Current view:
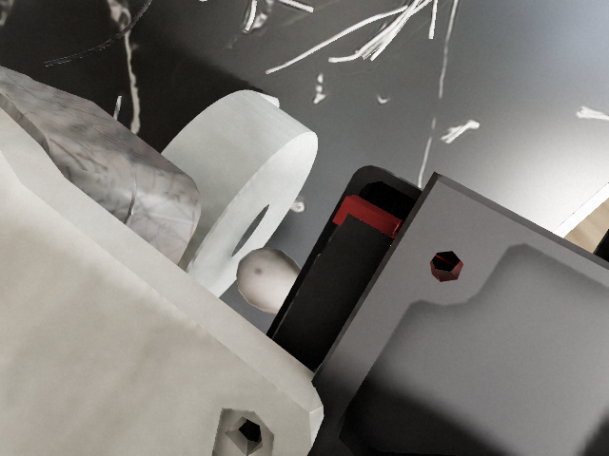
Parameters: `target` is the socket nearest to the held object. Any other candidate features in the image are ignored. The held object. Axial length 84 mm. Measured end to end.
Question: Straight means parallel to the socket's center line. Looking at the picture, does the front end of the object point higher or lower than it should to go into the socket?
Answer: lower

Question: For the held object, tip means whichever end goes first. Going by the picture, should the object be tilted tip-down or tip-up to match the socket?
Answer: tip-up

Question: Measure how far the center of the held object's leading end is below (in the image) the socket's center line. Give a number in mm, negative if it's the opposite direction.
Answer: +8.7

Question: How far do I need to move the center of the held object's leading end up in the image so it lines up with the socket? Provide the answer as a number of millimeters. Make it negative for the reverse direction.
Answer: +8.7

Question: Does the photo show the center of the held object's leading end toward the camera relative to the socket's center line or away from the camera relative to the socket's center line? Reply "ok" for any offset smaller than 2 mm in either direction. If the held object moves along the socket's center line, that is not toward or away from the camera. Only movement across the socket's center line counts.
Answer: ok

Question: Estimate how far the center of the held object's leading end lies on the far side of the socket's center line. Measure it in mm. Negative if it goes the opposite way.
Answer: -0.5

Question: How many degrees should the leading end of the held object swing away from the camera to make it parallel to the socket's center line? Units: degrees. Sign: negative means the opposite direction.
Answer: -11

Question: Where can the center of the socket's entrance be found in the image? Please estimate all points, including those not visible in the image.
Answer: (250, 230)

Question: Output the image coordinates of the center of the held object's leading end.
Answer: (241, 261)

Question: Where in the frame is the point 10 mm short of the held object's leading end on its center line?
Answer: (268, 279)

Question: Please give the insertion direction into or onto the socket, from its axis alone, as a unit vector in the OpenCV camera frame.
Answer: [-0.80, -0.58, 0.13]

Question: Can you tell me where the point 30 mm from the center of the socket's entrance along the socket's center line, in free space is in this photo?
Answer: (334, 292)

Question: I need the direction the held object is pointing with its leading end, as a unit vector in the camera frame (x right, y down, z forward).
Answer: [-0.80, -0.50, 0.32]

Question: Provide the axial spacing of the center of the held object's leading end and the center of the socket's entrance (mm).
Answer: 3.4 mm

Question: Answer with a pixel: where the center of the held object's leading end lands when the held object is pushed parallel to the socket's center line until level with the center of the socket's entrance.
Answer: (232, 254)

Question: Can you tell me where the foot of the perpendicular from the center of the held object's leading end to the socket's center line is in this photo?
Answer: (259, 237)

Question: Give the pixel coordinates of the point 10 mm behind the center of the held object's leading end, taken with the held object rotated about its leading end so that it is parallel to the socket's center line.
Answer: (269, 282)
